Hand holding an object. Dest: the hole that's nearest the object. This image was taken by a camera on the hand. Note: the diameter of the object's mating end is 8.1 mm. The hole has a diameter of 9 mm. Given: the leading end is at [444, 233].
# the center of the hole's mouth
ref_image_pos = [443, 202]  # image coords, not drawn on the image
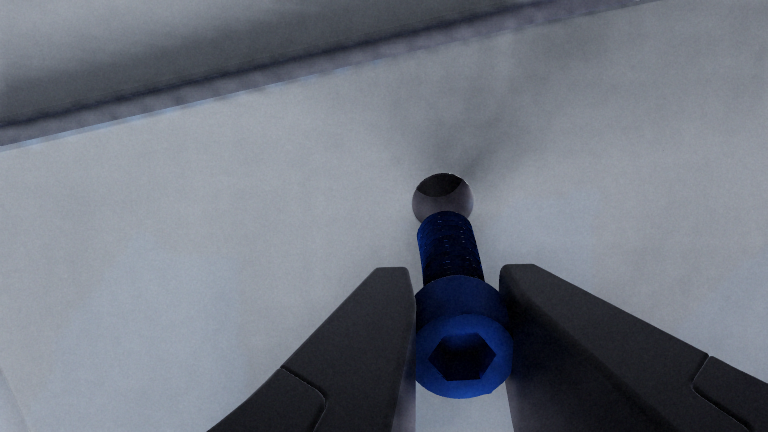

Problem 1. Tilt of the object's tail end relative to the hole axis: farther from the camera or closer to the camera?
farther

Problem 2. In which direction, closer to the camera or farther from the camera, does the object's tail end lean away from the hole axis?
farther
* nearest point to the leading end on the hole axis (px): [447, 222]

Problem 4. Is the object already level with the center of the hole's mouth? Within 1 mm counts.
no
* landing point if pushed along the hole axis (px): [441, 212]
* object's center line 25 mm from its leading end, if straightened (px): [461, 318]
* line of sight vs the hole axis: 22 deg

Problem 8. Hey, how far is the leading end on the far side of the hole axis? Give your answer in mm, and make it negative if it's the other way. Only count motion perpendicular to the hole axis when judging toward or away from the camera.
2

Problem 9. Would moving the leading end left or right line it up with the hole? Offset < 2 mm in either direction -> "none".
none

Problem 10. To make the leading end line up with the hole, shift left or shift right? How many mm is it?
right, 1 mm
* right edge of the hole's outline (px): [473, 196]

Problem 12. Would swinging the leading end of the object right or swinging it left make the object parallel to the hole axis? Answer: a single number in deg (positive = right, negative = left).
-1

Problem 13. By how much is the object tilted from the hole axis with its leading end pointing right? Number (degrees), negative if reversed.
1
